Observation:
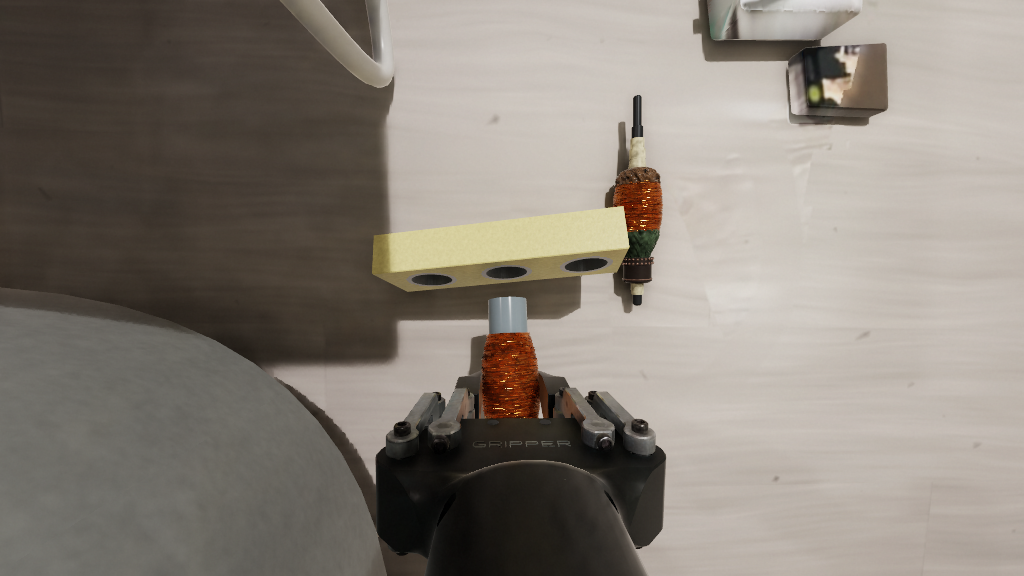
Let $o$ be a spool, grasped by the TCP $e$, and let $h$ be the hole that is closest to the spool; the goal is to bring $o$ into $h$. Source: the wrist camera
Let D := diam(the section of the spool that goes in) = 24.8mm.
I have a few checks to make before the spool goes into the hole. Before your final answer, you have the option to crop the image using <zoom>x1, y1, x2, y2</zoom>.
<zoom>390, 200, 620, 430</zoom>
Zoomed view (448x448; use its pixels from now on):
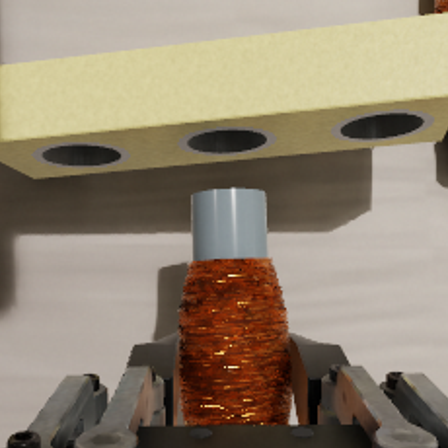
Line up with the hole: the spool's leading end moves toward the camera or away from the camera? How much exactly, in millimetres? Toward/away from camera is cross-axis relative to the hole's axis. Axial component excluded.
Unclear from this view: somewhere between 4 mm toward and 7 mm away. A closer look or another angle would help.
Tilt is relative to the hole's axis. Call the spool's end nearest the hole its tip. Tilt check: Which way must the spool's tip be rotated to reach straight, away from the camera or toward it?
The tip must be rotated 4° away from the camera.
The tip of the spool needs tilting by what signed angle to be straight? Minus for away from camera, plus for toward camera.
-4°
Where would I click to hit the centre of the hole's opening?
[227, 142]
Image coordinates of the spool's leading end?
[228, 194]
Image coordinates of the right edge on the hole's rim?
[267, 140]
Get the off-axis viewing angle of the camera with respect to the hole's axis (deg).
73°
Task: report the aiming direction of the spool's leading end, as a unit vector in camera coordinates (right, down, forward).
[-0.04, -0.98, 0.18]
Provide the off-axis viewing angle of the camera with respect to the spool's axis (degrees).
81°
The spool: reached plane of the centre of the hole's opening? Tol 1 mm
No
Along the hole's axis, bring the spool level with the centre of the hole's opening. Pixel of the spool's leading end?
[225, 142]
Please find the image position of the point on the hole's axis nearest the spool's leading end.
[229, 194]
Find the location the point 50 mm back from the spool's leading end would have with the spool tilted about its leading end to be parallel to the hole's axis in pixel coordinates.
[236, 349]
